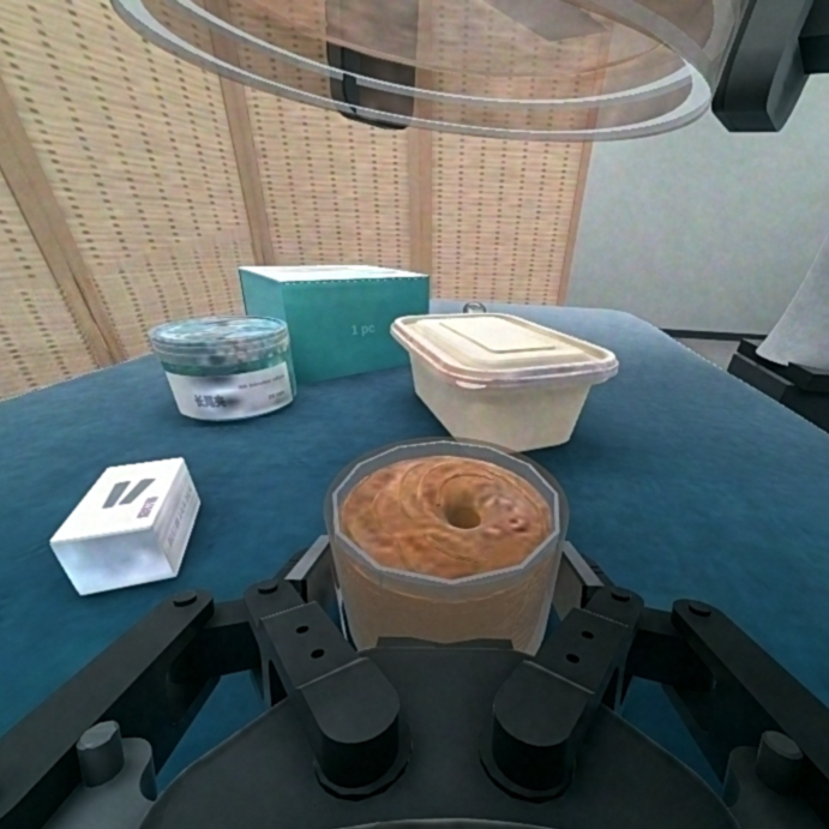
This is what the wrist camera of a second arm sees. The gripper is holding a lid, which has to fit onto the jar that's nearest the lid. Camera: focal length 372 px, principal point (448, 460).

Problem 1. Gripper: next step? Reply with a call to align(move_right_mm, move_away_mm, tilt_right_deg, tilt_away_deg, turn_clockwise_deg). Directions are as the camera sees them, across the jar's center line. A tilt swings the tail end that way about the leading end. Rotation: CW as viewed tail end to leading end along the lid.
align(5.2, 18.4, -5, 4, 0)
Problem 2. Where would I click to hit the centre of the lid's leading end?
(432, 94)
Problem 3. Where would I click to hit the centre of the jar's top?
(446, 493)
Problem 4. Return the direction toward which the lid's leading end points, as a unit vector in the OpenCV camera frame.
[-0.11, 0.81, 0.57]
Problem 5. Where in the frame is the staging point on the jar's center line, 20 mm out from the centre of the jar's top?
(448, 444)
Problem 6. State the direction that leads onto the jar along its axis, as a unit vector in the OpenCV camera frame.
[-0.03, 0.86, 0.52]
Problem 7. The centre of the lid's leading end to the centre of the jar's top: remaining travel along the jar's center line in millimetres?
98.5 mm
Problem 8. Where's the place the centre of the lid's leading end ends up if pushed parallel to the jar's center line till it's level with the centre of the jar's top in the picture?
(430, 528)
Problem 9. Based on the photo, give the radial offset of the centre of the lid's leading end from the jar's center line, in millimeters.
19.1 mm
